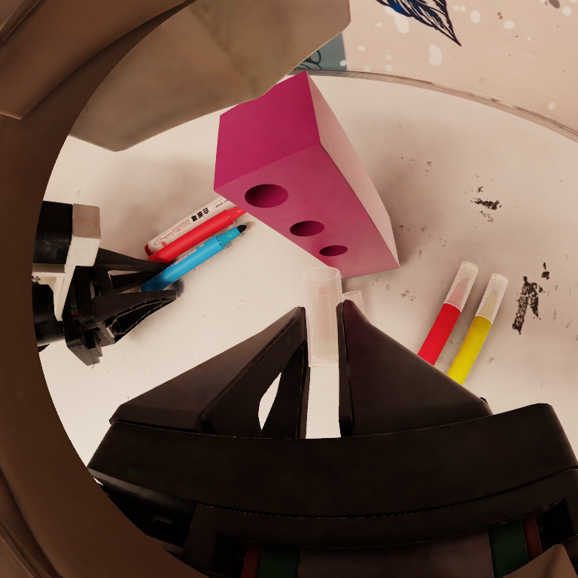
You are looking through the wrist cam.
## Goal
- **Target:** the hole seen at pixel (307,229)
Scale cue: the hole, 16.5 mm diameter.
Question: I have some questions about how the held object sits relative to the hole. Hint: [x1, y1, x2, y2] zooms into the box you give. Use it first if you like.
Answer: [220, 170, 470, 420]
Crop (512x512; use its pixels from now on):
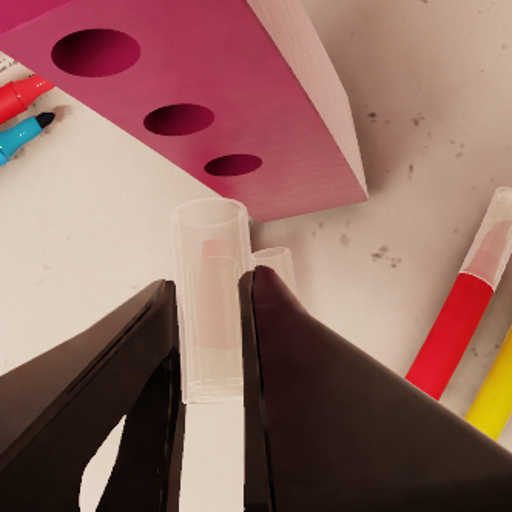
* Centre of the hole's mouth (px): (179, 120)
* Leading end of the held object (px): (208, 212)
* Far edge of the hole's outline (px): (181, 135)
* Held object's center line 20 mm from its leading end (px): (216, 312)
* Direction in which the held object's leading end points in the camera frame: [-0.04, -0.94, 0.34]
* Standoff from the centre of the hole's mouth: 26.3 mm
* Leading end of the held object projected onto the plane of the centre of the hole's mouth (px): (194, 95)
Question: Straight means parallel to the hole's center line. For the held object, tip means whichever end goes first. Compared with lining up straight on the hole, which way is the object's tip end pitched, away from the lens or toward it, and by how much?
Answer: Away from the lens, 5°
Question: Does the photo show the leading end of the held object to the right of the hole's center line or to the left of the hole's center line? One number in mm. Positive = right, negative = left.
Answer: 4.1
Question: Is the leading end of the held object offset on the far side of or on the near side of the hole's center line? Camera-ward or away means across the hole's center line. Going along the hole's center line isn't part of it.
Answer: Near side
